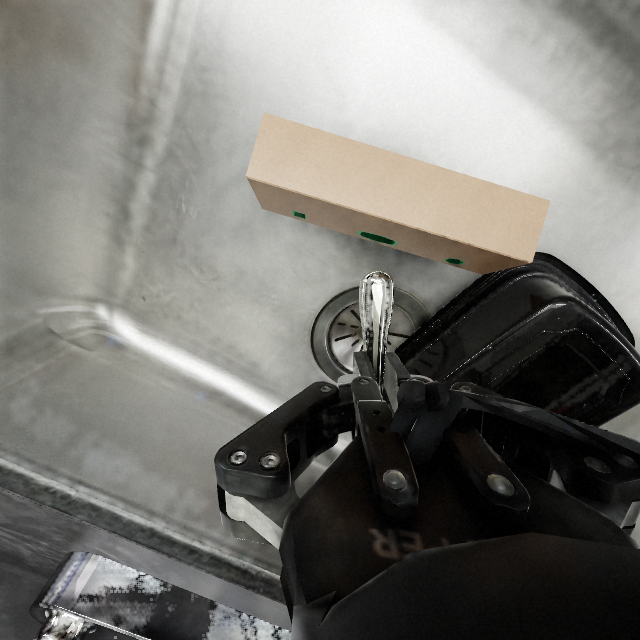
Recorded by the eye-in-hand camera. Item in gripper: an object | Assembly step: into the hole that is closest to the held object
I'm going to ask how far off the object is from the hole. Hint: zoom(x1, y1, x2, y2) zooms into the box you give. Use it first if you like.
zoom(250, 180, 490, 420)
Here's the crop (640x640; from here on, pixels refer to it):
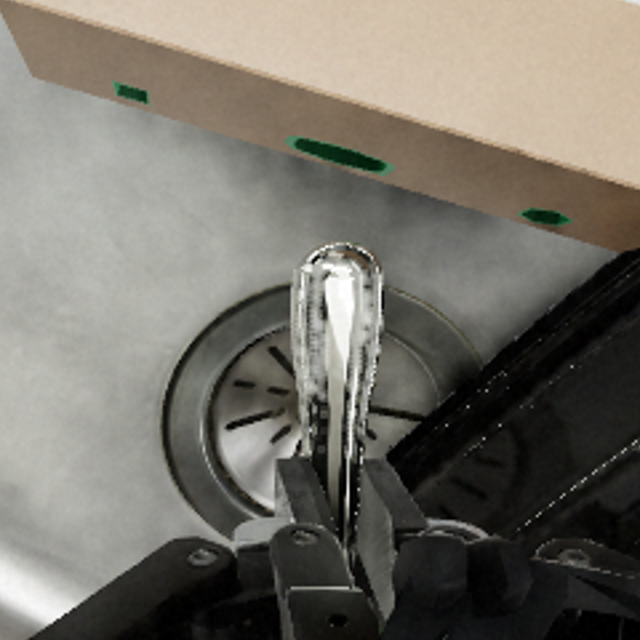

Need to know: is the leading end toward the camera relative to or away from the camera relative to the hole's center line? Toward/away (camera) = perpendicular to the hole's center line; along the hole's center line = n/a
toward

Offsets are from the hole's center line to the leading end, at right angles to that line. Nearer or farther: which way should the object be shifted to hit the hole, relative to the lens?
Farther

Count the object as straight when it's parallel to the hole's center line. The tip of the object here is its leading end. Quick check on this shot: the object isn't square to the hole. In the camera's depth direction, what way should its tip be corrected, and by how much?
Away from the camera, 8°

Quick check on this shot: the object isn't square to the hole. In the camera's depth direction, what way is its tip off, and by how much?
Toward the camera, 8°

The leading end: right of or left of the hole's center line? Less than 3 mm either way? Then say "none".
right

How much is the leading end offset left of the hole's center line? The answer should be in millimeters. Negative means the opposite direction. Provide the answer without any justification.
-5
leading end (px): (338, 239)
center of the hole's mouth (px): (339, 155)
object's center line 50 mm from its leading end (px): (332, 457)
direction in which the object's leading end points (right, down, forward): [0.01, -0.99, -0.11]
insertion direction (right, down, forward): [0.28, -0.96, -0.01]
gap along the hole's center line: 20 mm
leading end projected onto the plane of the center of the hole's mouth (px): (363, 154)
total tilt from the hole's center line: 17 degrees
